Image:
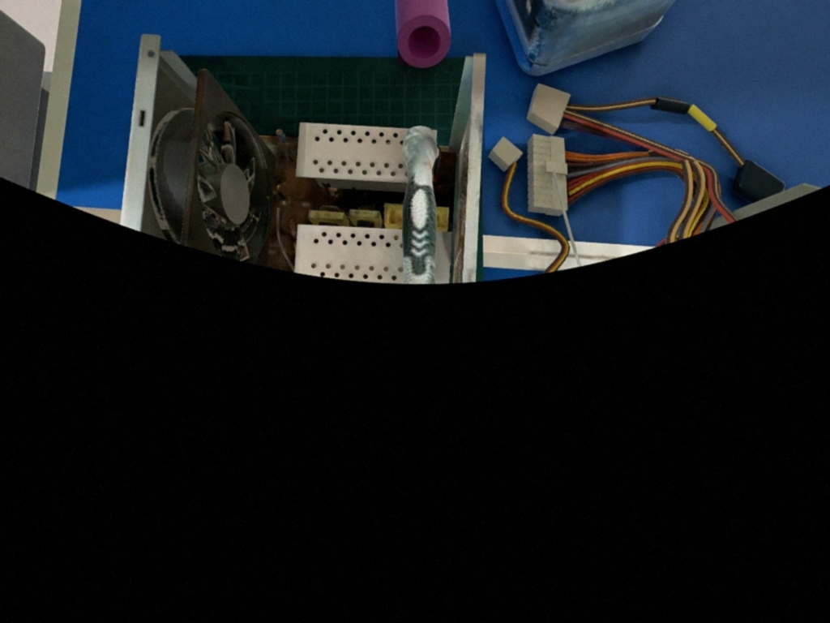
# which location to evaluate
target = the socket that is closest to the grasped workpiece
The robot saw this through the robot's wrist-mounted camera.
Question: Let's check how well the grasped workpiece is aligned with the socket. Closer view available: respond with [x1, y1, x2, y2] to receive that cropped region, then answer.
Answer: [220, 0, 530, 310]
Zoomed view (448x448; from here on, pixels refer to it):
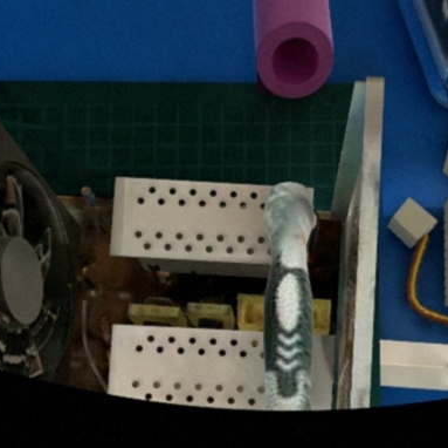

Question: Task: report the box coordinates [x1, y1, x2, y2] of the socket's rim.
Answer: [271, 37, 318, 85]

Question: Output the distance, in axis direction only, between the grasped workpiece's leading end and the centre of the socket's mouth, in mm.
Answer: 57 mm

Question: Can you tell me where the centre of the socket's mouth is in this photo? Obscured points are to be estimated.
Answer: (295, 62)

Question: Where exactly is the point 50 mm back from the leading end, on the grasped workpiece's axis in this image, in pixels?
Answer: (287, 343)

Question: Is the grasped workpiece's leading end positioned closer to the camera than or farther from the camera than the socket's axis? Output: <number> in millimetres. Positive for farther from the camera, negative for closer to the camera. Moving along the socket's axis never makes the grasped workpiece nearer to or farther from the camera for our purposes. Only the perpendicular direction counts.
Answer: -1

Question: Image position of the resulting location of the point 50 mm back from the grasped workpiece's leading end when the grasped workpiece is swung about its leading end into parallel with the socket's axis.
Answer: (298, 338)

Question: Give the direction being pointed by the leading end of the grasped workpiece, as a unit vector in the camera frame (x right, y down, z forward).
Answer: [0.01, -0.98, 0.22]

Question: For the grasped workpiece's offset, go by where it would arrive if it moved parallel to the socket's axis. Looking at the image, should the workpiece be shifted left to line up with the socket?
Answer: No

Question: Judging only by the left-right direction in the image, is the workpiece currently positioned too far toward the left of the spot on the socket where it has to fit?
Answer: Yes

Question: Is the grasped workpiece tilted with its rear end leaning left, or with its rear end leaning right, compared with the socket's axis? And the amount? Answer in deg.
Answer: left, 3.9°

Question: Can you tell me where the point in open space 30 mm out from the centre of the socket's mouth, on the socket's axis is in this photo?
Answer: (300, 129)

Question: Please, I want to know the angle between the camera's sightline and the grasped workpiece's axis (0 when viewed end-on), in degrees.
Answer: 51.6°

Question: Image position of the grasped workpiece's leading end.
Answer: (289, 197)

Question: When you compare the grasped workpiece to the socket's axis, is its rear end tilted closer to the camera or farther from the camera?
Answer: farther

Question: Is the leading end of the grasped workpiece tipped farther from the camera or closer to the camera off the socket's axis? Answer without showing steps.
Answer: closer

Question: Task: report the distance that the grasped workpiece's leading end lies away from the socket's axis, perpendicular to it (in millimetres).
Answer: 5 mm
